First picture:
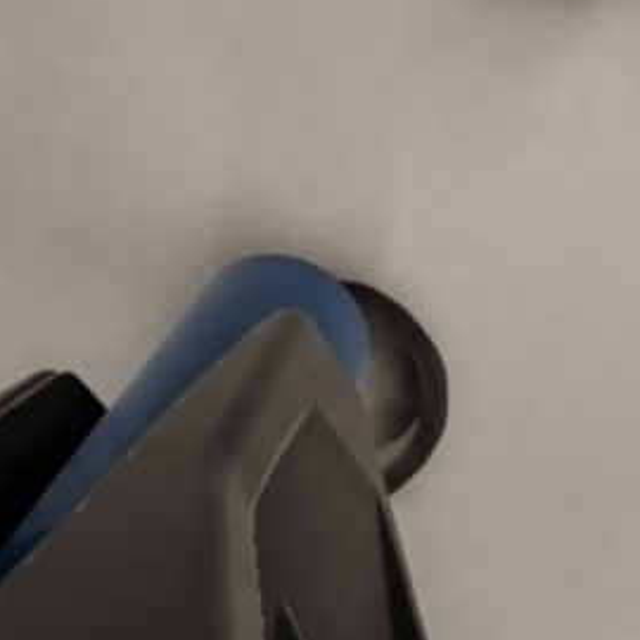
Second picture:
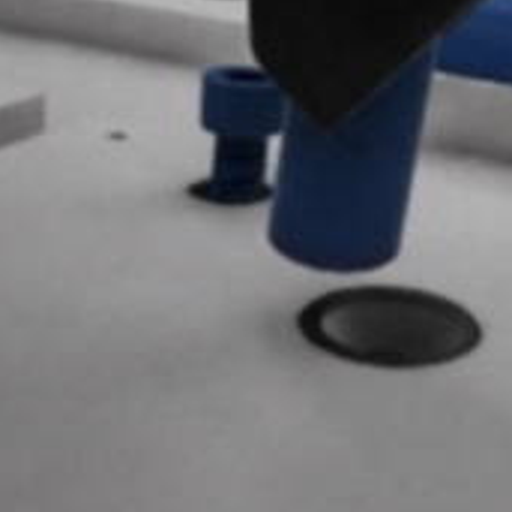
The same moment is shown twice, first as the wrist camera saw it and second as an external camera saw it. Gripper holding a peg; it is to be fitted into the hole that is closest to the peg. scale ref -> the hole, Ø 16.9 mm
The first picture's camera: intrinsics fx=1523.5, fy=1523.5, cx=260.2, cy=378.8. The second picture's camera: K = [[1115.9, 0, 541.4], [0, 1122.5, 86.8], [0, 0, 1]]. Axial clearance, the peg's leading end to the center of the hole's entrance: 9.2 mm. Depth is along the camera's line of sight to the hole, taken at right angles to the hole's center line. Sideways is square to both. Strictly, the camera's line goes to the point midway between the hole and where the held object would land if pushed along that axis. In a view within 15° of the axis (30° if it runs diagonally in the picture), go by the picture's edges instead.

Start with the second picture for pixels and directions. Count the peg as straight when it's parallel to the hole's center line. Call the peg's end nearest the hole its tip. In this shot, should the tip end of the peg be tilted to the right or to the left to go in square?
It should be tilted to the right.
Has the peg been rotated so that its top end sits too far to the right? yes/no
yes
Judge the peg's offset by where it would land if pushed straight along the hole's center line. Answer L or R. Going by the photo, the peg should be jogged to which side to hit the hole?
R
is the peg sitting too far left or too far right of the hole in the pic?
too far left
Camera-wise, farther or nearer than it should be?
Farther
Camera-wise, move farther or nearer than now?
Nearer
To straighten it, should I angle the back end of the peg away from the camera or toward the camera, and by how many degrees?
Away from the camera, 5 degrees
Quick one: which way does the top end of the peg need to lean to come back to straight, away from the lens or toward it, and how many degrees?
Away from the lens, 5°
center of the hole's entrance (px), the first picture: (329, 395)
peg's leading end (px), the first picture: (278, 341)
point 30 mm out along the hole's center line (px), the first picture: (268, 514)
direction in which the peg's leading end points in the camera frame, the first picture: [0.22, -0.37, 0.90]
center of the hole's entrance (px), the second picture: (392, 323)
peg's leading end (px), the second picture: (333, 242)
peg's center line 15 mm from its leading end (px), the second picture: (352, 127)
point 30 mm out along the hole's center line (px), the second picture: (417, 85)
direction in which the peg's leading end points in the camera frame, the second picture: [-0.20, 0.94, 0.29]
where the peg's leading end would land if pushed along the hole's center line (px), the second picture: (327, 313)
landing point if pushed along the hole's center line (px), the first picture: (296, 315)
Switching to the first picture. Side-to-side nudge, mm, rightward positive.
6 mm
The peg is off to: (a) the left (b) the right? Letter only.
a
